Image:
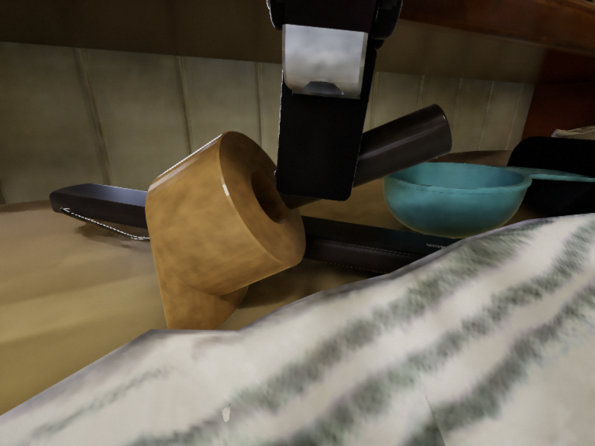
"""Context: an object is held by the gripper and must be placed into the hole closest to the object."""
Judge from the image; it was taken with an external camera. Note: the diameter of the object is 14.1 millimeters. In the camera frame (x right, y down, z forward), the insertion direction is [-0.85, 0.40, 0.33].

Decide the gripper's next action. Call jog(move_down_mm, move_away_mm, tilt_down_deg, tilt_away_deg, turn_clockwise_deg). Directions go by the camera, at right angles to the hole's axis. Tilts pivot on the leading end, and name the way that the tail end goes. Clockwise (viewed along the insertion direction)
jog(-0.2, -7.5, -6, -3, 0)
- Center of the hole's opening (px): [269, 196]
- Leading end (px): [282, 190]
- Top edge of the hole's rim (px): [254, 169]
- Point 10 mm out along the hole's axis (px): [297, 181]
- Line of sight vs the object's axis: 73°
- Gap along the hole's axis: 2 mm
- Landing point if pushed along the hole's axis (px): [277, 193]
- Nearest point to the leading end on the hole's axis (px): [274, 194]
